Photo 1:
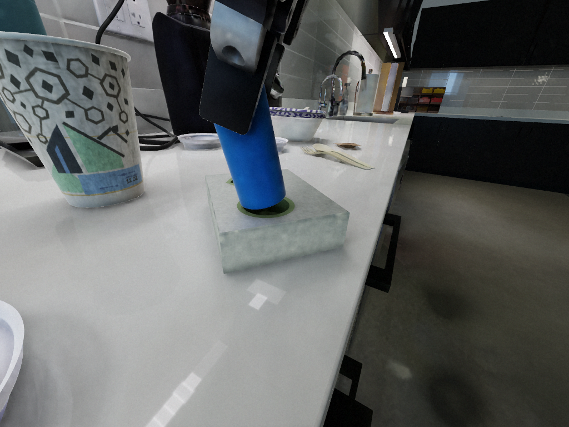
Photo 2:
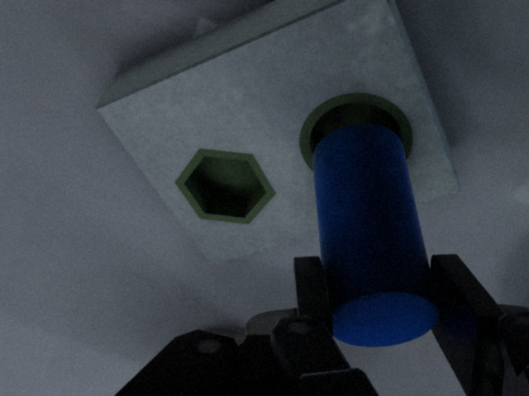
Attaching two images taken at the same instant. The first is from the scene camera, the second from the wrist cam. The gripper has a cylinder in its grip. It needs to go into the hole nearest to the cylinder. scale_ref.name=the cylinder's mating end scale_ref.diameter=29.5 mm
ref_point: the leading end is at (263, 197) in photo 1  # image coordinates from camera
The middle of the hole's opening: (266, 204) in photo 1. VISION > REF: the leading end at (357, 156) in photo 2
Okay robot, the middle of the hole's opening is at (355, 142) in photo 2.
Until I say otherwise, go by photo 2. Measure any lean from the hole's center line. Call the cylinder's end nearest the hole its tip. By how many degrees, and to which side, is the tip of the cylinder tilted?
5° to the left

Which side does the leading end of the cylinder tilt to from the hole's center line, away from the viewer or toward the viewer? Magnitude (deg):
toward, 12°

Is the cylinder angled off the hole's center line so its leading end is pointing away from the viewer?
no

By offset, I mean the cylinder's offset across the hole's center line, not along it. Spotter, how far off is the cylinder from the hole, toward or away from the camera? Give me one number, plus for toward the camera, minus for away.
-1.9 mm

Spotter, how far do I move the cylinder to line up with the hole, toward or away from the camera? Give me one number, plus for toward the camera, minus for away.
+1.9 mm
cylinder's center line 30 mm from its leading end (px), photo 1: (251, 150)
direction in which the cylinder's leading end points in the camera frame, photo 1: [0.17, 0.83, 0.53]
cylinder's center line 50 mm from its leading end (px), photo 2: (378, 287)
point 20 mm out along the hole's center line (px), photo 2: (356, 178)
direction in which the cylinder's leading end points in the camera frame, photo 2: [-0.01, -0.76, 0.65]
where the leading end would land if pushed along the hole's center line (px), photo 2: (357, 147)
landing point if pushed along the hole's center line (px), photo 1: (263, 204)
